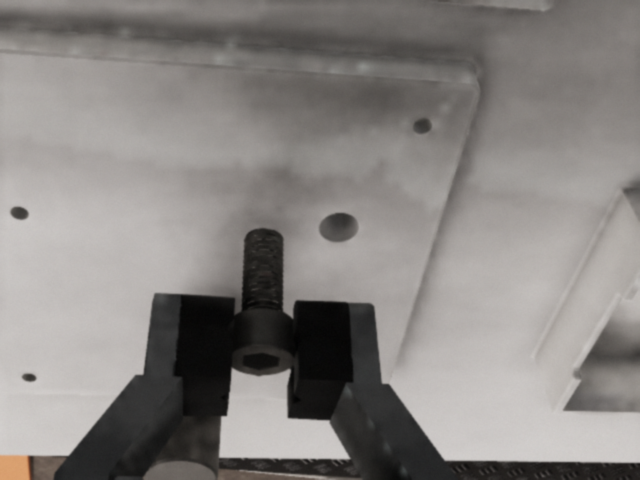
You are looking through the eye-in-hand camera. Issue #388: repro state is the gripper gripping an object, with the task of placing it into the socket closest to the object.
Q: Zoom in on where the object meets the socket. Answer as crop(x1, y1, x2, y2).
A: crop(100, 60, 390, 350)
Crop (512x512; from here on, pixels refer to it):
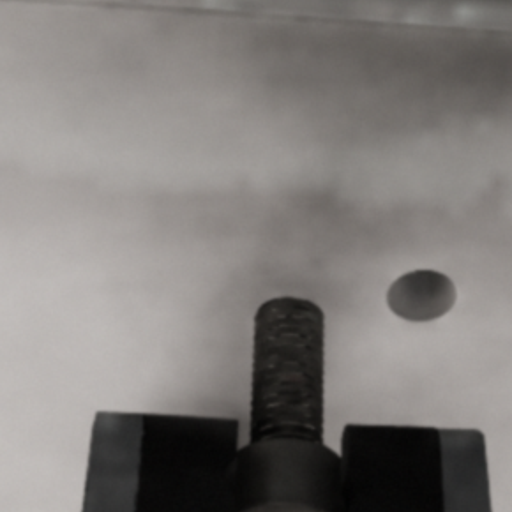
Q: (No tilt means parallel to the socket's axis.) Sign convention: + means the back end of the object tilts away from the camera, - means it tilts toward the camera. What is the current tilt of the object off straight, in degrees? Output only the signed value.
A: +10
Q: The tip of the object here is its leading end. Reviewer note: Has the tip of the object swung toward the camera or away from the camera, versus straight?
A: The tip has swung 10° toward the camera.
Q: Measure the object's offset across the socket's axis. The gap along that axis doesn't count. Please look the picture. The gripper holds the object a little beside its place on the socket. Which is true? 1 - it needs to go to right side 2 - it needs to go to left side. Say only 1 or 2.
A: 1
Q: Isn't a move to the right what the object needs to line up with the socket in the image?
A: Yes
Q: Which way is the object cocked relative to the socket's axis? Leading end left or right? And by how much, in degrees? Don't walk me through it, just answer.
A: right, 1°
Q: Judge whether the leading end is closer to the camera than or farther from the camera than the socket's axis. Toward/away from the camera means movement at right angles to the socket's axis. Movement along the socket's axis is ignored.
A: closer
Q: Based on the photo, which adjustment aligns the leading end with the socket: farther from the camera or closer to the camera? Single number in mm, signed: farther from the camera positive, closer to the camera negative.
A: 7.5
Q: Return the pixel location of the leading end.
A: (289, 314)
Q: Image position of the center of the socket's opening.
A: (422, 296)
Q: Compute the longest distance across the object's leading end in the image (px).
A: 70 px
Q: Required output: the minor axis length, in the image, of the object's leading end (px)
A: 40 px
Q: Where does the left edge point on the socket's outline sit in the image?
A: (387, 298)
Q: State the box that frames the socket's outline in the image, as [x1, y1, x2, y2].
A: [388, 271, 456, 321]
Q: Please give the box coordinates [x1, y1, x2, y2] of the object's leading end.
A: [254, 294, 324, 334]
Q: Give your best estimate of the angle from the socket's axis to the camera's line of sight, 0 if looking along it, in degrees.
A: 44°
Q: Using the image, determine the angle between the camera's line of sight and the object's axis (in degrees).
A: 54°
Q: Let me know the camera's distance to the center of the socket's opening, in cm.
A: 16.3 cm
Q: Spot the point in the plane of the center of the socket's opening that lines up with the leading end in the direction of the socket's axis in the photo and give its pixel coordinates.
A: (289, 258)
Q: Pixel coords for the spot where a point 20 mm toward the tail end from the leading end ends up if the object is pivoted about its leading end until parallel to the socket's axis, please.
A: (288, 444)
